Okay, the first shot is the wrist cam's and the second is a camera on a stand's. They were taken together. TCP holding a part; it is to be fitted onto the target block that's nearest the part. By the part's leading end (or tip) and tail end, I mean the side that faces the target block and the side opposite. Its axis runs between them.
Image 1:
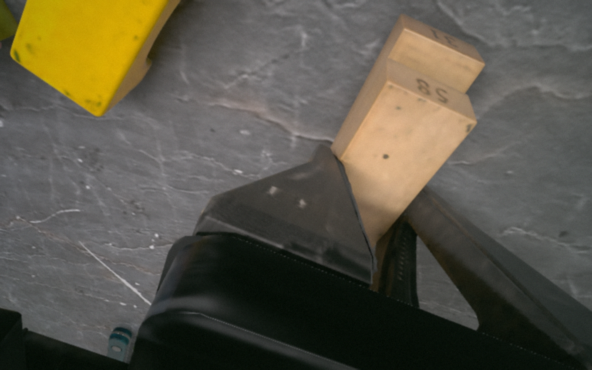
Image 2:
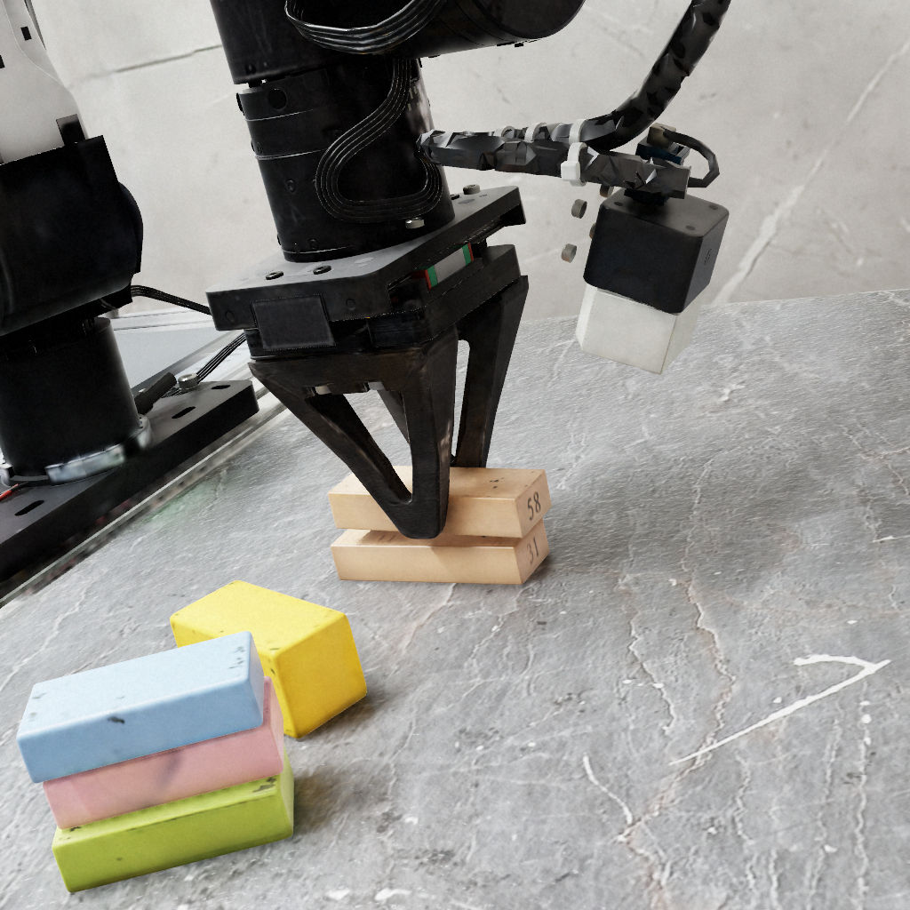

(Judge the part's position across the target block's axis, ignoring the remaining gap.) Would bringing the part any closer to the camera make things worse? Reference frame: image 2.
Yes
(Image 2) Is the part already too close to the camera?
Yes
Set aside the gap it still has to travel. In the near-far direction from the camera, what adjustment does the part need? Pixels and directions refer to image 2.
Move it farther from the camera.
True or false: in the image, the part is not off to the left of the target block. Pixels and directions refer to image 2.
True
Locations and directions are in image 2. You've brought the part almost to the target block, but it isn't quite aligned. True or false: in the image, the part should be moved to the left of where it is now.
True
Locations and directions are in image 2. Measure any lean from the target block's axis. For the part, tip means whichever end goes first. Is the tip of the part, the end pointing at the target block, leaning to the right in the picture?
No
